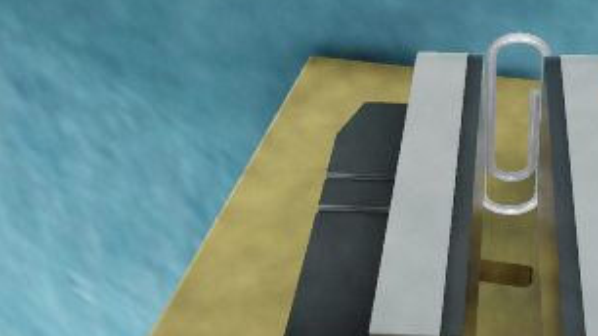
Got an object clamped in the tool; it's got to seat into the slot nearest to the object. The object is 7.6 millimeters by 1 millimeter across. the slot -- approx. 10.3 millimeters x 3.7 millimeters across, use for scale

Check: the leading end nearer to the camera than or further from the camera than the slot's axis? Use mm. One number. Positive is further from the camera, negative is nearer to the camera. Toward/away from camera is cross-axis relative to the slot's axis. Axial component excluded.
-1.6
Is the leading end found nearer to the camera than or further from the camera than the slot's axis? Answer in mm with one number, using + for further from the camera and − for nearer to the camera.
-1.6
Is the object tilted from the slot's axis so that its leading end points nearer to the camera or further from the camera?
further
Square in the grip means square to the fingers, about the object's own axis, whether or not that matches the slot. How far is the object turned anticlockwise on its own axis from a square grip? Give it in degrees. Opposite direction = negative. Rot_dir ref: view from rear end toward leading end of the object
0.8
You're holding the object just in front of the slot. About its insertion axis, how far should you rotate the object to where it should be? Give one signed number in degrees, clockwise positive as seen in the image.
+9.1°
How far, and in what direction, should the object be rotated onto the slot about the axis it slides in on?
9.1 degrees clockwise
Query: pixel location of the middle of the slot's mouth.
(492, 271)
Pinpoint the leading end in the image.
(509, 212)
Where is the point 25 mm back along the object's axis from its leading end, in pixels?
(513, 62)
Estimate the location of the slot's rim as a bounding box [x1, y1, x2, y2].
[451, 257, 533, 287]
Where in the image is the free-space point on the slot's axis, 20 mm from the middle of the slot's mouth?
(495, 149)
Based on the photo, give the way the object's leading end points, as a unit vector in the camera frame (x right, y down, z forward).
[-0.01, 0.74, 0.67]
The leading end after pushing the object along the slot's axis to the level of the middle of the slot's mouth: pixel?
(507, 282)
